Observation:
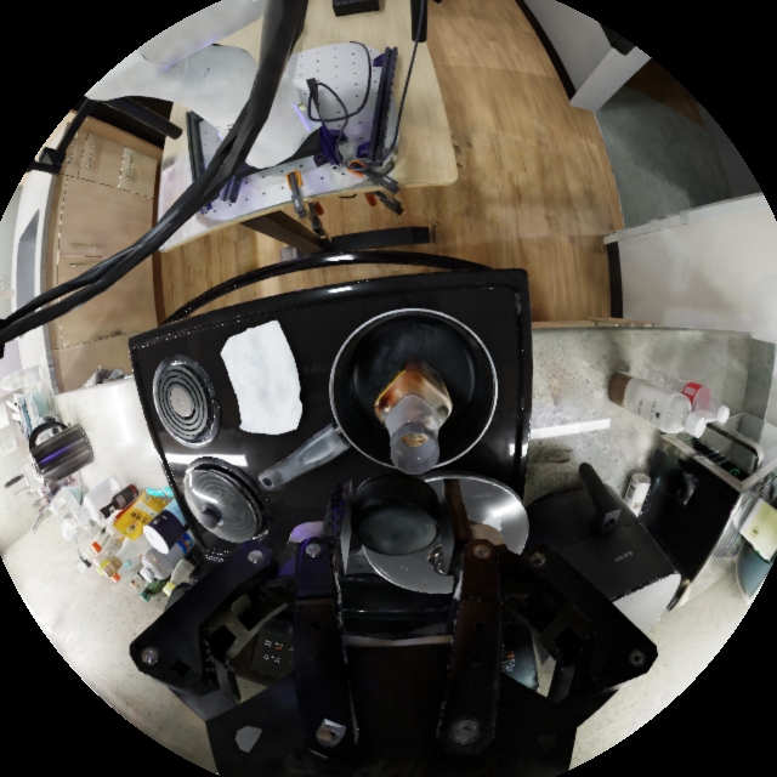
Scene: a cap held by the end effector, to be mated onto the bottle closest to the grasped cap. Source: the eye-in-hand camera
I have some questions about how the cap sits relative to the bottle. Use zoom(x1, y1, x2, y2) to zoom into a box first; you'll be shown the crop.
zoom(270, 380, 490, 600)
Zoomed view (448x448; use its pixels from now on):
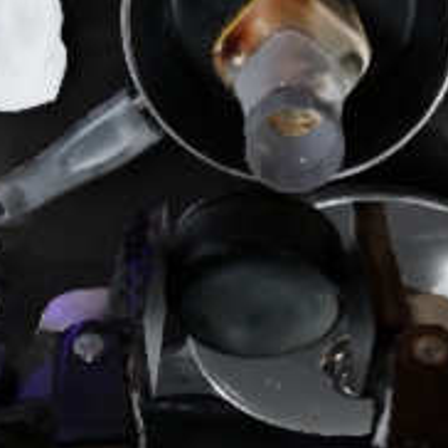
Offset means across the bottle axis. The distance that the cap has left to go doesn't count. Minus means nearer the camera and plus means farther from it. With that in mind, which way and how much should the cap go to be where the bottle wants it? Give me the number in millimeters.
+9.5 mm
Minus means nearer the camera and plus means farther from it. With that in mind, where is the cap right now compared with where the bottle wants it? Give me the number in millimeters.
-9.5 mm
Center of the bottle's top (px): [294, 150]
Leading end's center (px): [259, 249]
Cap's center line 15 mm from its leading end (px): [257, 295]
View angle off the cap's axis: 42°
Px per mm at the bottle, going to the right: 2.9
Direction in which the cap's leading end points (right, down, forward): [0.05, -0.34, 0.94]
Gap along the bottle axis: 6.83 cm
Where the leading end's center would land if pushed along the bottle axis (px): [269, 124]
